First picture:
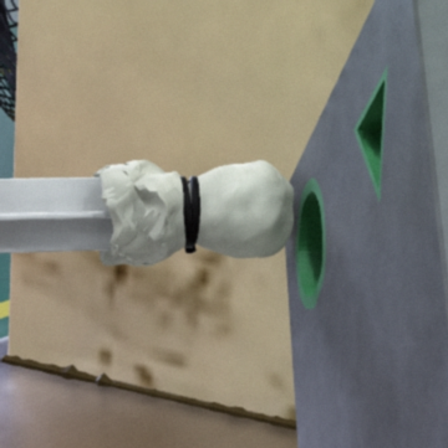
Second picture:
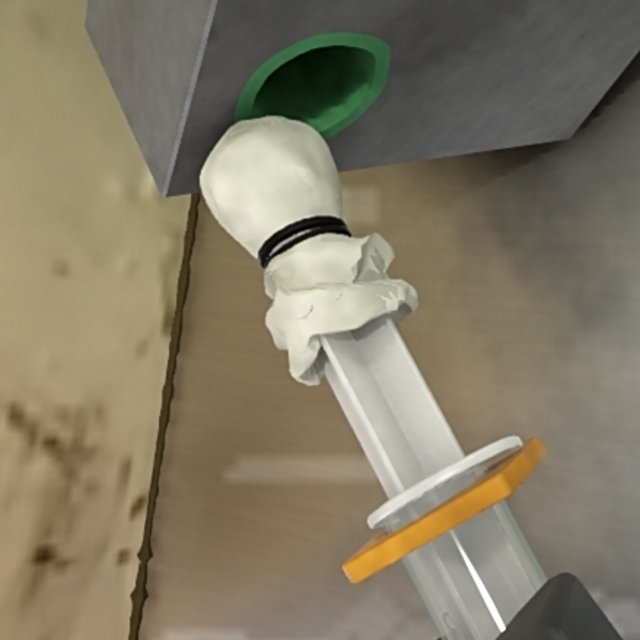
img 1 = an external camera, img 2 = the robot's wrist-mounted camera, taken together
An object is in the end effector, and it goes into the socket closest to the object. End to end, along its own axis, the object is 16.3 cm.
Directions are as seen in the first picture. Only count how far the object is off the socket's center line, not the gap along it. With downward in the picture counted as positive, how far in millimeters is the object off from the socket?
-6.6 mm

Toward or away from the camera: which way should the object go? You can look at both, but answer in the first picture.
Toward the camera

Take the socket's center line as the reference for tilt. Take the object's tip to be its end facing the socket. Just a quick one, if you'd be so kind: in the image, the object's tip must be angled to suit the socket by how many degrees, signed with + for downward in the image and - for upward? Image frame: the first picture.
+3°

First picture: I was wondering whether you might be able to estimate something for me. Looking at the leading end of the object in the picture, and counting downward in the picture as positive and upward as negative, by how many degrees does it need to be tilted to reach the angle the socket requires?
+3°

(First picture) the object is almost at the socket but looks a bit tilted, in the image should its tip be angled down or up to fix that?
its tip should be angled down.
